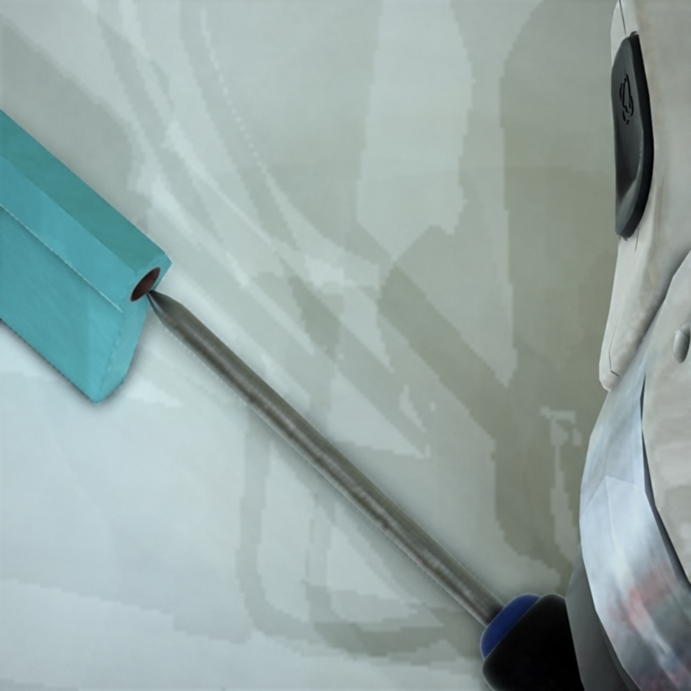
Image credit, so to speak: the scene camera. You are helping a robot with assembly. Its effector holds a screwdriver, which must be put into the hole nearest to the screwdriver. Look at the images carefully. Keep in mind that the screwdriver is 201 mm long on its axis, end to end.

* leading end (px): [148, 292]
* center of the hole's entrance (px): [145, 284]
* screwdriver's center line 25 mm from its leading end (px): [233, 369]
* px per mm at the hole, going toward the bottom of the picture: 4.7
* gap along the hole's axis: 0 mm
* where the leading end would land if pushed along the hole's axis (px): [147, 291]

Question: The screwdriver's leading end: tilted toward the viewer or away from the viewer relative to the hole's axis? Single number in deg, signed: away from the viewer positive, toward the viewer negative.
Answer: -4

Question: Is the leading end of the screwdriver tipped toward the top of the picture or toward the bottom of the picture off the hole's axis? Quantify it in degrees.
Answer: up, 1°

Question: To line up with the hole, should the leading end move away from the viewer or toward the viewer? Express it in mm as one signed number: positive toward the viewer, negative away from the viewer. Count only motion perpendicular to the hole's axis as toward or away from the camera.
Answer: 5

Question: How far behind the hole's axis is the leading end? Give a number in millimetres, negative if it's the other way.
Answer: 5
